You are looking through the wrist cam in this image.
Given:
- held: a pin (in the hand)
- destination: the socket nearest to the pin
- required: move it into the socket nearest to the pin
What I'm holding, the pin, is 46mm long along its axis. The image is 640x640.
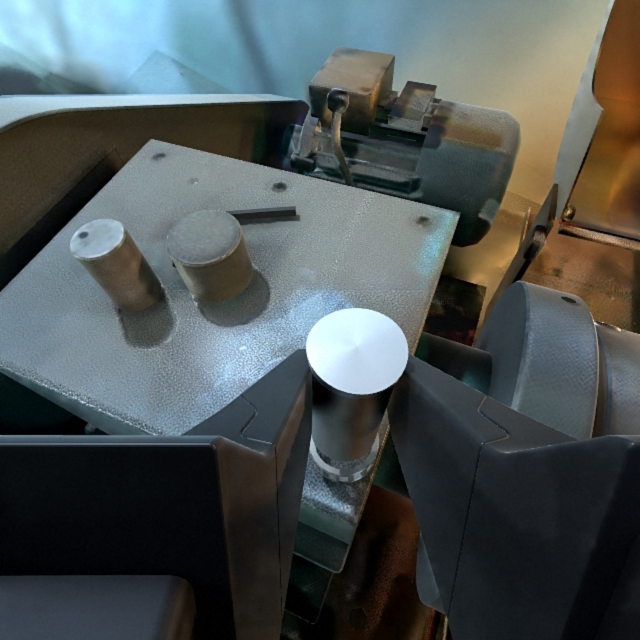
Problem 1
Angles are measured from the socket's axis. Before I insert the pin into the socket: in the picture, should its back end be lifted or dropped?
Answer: Dropped
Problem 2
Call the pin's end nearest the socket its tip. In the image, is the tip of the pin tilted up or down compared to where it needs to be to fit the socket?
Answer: down
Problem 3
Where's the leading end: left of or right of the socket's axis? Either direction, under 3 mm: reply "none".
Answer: none
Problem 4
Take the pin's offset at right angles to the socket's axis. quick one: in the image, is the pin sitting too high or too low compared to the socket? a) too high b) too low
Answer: b
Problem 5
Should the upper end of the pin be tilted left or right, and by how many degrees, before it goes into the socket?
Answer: Left, 3.9 degrees
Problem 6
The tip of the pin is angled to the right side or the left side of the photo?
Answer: It is angled to the left side.
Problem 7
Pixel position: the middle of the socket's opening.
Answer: (343, 438)
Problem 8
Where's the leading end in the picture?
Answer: (343, 429)
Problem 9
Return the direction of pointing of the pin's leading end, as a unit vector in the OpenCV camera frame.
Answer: [-0.02, 0.60, 0.80]
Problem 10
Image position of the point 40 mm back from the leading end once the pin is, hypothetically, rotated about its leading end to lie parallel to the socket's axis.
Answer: (343, 375)
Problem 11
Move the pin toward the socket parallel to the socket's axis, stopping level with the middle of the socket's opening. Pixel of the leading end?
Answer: (343, 446)
